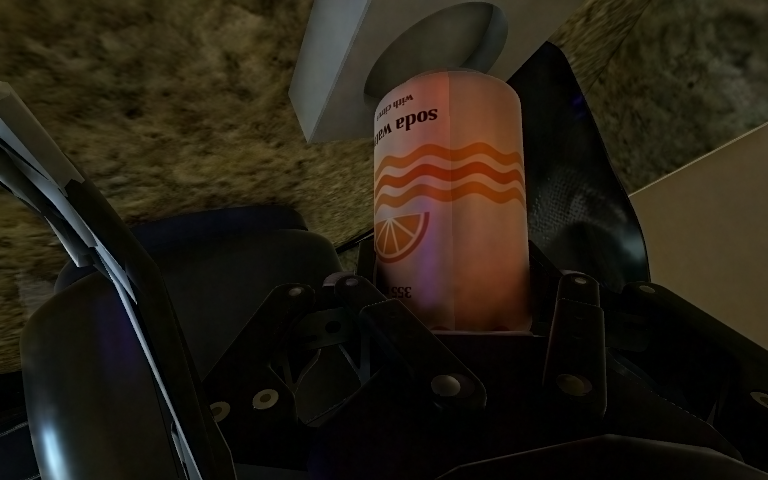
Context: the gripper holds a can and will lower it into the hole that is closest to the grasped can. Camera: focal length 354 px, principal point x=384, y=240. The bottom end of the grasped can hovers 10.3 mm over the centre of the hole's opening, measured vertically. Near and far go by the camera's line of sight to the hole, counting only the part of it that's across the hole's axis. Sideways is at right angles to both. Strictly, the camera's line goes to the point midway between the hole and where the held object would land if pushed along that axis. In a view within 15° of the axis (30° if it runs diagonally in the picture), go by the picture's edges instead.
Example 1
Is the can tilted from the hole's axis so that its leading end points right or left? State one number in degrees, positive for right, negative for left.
22

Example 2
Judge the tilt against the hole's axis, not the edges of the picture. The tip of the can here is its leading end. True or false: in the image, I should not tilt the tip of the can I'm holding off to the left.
False

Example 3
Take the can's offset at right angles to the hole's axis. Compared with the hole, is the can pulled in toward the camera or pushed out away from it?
Pushed out
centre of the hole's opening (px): x=434, y=72
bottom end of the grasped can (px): x=444, y=96
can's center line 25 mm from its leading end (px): x=445, y=147
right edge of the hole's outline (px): x=508, y=25
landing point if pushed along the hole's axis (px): x=435, y=78
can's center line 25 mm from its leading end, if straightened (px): x=467, y=141
